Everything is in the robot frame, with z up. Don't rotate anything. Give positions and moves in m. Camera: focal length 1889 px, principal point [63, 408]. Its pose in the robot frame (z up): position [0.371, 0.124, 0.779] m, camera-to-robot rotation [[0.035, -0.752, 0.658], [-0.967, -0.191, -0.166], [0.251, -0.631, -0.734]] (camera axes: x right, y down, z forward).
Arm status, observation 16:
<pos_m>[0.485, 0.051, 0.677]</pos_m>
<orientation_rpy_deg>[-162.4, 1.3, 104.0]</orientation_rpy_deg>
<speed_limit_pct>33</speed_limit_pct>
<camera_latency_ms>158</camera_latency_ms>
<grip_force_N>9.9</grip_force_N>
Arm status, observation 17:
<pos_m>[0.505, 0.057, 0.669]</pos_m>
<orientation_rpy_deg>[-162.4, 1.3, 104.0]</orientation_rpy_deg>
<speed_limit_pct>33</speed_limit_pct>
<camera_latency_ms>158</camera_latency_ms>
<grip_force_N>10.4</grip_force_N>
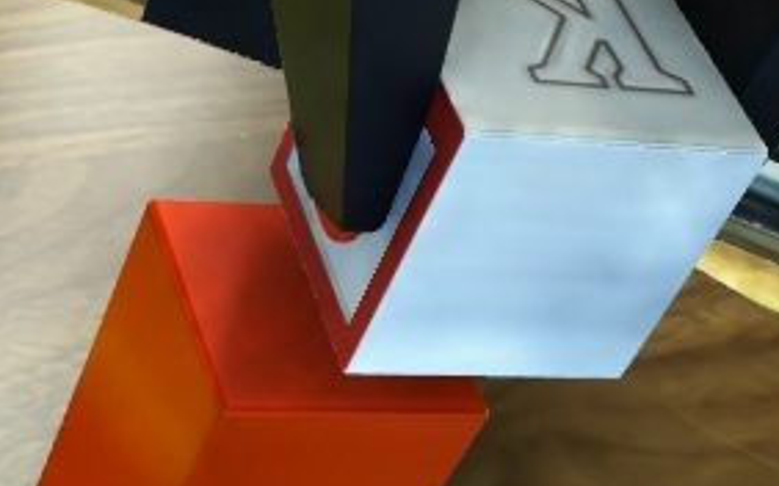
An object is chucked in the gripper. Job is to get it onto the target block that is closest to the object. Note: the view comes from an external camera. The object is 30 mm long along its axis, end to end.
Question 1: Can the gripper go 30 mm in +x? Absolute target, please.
[0.535, 0.057, 0.669]
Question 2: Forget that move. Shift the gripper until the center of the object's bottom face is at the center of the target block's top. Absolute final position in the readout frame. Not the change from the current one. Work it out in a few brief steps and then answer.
Now at [0.505, 0.057, 0.669]
Move by [-0.002, 0.011, -0.005]
x: 0.505 - 0.002 = 0.503
y: 0.057 + 0.011 = 0.068
z: 0.669 - 0.005 = 0.664
Answer: [0.503, 0.068, 0.664]
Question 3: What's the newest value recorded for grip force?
10.4 N
